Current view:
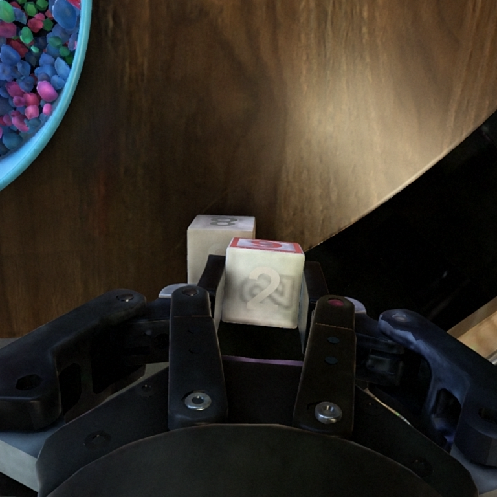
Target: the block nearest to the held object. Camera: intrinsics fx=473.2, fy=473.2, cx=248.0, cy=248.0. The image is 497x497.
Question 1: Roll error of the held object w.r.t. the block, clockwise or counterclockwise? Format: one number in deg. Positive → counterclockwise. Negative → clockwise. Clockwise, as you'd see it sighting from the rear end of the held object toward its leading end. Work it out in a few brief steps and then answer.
Across its leading end, its midline runs from (229, 270) to (296, 276)
Matched to the block, that would run from (229, 272) to (296, 274)
So it's rolled about 4° clockwise
So: -4
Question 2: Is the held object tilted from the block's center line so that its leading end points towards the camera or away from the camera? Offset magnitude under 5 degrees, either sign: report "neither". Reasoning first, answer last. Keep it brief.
If it were straight, the held object would be seen about 19° from end-on
It's seen about 11° from end-on
Its rear end leans 19 - 11 = 8° towards the camera, so its leading end points away from the camera
So: away
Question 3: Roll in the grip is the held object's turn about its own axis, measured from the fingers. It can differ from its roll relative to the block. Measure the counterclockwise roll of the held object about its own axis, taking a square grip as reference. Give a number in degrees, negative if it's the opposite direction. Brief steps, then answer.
Across its leading end, its midline runs from (229, 270) to (296, 276)
Square in the fingers, that would run from (229, 270) to (296, 275)
So it's rolled about 1° clockwise
So: -1
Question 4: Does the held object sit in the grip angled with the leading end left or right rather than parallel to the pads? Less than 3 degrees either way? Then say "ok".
ok
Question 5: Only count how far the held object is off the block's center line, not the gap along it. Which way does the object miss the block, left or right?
right
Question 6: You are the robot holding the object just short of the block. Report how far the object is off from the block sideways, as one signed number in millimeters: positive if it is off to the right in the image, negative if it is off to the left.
+19.8 mm
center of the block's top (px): (219, 261)
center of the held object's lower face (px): (262, 273)
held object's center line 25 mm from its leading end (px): (262, 285)
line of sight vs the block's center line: 19 degrees
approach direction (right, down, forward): [0.05, -0.28, 0.96]
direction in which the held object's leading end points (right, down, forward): [0.04, -0.15, 0.99]
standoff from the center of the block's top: 4.0 mm
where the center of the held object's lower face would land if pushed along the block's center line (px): (263, 270)
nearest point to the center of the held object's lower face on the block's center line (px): (218, 264)
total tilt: 8 degrees
